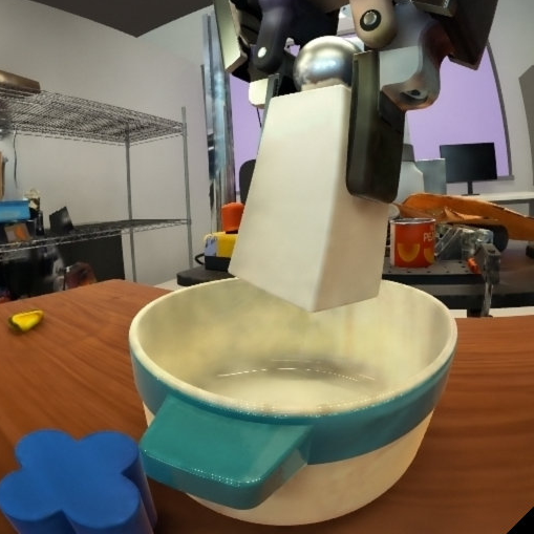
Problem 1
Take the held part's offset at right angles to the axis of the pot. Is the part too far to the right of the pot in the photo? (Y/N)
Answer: Y
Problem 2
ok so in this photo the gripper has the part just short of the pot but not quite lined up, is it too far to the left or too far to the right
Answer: too far to the right
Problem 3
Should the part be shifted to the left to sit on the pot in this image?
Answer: Yes
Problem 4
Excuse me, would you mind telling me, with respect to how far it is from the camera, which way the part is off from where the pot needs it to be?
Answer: Too near the camera
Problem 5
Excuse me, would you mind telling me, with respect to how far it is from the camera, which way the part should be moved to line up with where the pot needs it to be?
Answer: Farther from the camera
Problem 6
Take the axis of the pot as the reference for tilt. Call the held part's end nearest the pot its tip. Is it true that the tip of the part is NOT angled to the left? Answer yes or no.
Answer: no
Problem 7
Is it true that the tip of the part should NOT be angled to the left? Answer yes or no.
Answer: yes
